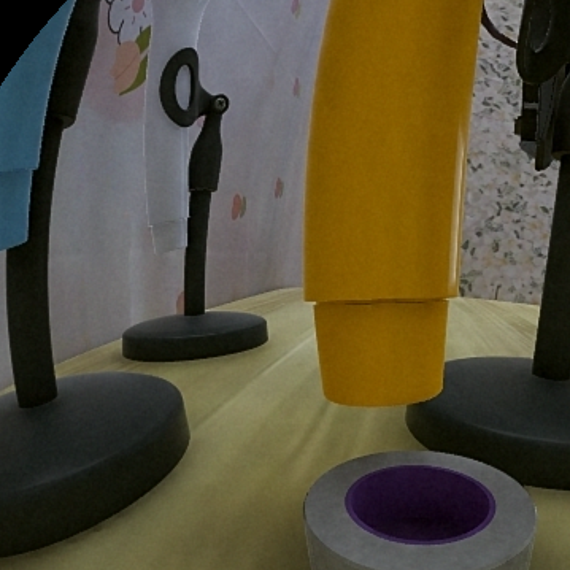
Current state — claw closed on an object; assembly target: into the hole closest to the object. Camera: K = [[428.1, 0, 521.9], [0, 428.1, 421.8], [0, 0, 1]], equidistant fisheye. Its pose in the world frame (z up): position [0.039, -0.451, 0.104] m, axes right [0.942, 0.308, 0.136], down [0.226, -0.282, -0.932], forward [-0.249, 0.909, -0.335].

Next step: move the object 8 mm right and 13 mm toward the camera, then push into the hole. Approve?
No. Tilt the object's back end 5° right and 4° toward the camera, pivoting on its lower end. Then make that move, and guide it straight in.

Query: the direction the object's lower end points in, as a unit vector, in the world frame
[0.10, -0.01, -0.99]

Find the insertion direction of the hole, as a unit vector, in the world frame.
[0.00, 0.00, -1.00]

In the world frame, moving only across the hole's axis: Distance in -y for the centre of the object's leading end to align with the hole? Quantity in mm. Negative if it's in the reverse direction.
7
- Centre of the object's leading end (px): (382, 392)
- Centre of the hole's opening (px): (420, 499)
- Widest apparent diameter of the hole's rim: 139 px
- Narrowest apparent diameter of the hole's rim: 73 px
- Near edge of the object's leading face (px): (378, 408)
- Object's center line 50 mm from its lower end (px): (387, 144)
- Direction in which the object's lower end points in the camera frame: [-0.04, 0.95, 0.30]
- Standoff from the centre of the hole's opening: 17 mm
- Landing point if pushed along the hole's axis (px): (381, 466)
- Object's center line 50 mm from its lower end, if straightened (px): (408, 140)
